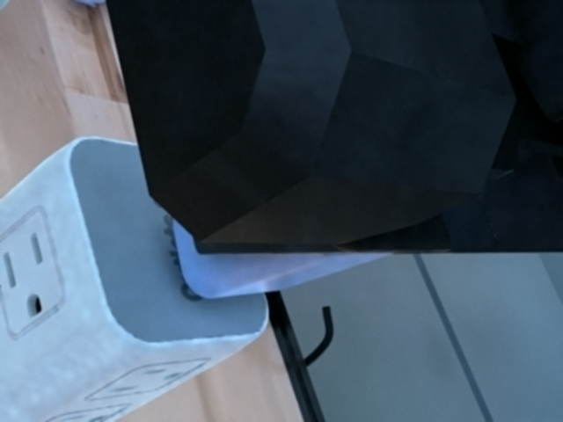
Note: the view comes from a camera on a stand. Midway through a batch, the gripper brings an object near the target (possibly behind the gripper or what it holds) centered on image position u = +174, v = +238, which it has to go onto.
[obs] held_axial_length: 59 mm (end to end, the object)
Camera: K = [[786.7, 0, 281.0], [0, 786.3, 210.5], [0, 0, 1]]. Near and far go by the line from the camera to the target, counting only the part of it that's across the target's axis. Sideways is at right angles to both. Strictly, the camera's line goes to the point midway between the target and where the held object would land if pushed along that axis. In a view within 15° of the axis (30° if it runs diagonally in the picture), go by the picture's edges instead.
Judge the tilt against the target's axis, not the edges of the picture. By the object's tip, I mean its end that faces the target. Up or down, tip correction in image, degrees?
Down 7.6°

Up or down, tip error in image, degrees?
Up 7.6°

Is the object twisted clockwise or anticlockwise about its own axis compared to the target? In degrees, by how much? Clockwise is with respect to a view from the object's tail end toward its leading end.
anticlockwise, 2.2°

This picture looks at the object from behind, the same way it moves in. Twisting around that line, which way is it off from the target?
Counterclockwise.

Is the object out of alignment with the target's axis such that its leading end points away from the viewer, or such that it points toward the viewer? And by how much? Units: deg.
away, 9.7°

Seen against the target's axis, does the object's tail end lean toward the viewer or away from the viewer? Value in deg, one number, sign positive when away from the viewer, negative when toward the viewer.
-9.7

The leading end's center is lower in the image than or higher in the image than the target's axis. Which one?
lower

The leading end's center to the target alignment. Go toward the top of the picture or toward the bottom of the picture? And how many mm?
up, 11.2 mm

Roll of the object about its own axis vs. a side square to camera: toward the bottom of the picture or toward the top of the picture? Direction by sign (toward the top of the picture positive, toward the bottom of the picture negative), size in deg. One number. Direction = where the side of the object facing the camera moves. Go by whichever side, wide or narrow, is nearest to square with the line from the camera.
+13.4

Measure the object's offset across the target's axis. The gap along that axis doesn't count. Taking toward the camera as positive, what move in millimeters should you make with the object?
11.1 mm

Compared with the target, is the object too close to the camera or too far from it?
Too far

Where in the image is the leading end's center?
[236, 246]

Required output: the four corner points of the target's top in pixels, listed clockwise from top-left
[54, 127], [218, 155], [281, 336], [115, 352]

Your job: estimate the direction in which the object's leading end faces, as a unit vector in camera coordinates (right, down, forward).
[-0.69, 0.29, 0.66]

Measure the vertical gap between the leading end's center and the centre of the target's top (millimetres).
7.1 mm

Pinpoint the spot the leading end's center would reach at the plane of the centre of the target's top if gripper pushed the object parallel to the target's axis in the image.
[219, 258]

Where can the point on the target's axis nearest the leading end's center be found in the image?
[192, 226]
